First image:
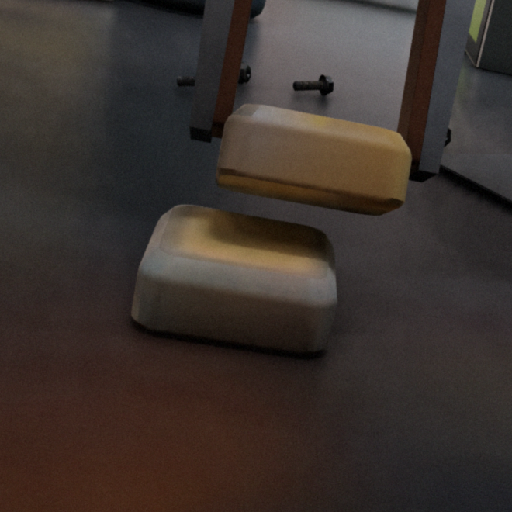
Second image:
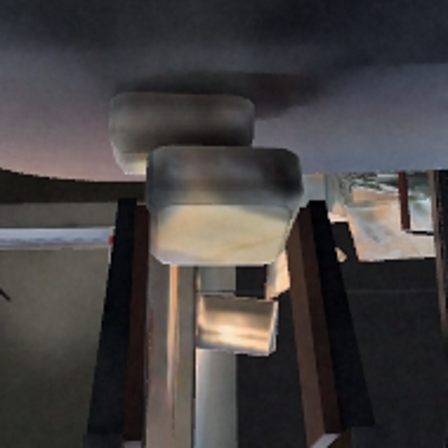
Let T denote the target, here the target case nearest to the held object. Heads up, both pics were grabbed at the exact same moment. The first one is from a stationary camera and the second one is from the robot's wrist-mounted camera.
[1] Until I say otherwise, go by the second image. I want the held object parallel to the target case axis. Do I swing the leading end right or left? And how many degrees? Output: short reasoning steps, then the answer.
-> Leading end at (219, 186)
10 mm back along its center line: (221, 224)
If it were straight, that would be at (219, 229)
The difference has a component of 0.8 px right
At about 4.4 px/mm, that's 0.8 / 4.4 = 0.2 mm
Its back end leans asin(0.2 / 10) = 1° that way, so its leading end points left
Final answer: 1 degree right
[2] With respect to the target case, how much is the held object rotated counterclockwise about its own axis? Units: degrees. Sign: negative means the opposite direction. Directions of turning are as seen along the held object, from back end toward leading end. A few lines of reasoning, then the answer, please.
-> Across its leading end, its midline runs from (147, 185) to (290, 187)
Matched to the target case, that would run from (147, 184) to (289, 188)
So it's rolled about 1° counterclockwise
Final answer: 1
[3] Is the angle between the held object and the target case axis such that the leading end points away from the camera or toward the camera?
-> Away
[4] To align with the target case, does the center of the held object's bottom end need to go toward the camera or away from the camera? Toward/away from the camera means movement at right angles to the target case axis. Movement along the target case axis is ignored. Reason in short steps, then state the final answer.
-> The second image: leading end at (219, 186), target case at (179, 165)
The first image: leading end at (305, 196), target case at (247, 238)
Let g be the gap along the axis, d the offset away from the second image's camera, and s the offset to the right in the second image
s ≈ 9.7 mm
In the second image it looks 4.8 mm out along the axis: 0.98 g + 0.21 d - 0.01 s = 4.8
In the first image it looks 9.5 mm out along the axis: 0.94 g - 0.33 d + 0.03 s = 9.5
Solving: g = 6.8 mm, d = -8.5 mm
Final answer: Away
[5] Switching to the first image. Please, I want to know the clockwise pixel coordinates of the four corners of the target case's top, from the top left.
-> (172, 198), (328, 226), (331, 283), (151, 252)
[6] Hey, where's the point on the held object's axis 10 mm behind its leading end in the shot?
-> (314, 144)
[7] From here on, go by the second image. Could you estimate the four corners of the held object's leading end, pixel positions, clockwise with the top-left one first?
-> (146, 142), (303, 145), (278, 221), (148, 221)
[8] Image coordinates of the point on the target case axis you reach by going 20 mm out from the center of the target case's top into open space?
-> (178, 246)
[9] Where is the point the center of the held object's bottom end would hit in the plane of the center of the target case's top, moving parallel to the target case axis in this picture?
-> (219, 158)
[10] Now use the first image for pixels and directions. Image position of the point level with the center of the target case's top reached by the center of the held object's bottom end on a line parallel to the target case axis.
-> (298, 230)
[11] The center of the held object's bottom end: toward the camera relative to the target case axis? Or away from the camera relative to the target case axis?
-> Away
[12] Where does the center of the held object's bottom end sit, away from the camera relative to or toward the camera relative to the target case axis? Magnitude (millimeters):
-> 9.5 mm away
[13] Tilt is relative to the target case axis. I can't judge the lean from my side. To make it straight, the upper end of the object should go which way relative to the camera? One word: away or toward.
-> toward
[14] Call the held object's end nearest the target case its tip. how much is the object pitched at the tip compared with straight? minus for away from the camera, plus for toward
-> +22°
